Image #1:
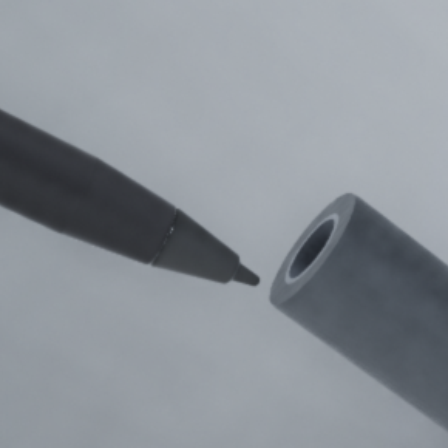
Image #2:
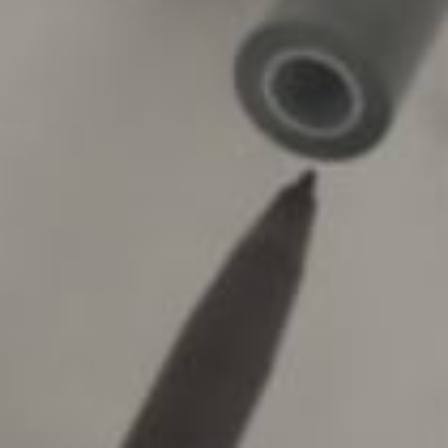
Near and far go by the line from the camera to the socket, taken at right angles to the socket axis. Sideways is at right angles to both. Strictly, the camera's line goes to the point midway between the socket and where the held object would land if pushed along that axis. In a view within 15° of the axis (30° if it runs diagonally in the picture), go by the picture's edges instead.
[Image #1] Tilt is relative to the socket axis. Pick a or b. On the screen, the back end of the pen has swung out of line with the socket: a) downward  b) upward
a
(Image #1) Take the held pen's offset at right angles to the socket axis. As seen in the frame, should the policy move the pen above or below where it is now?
Above
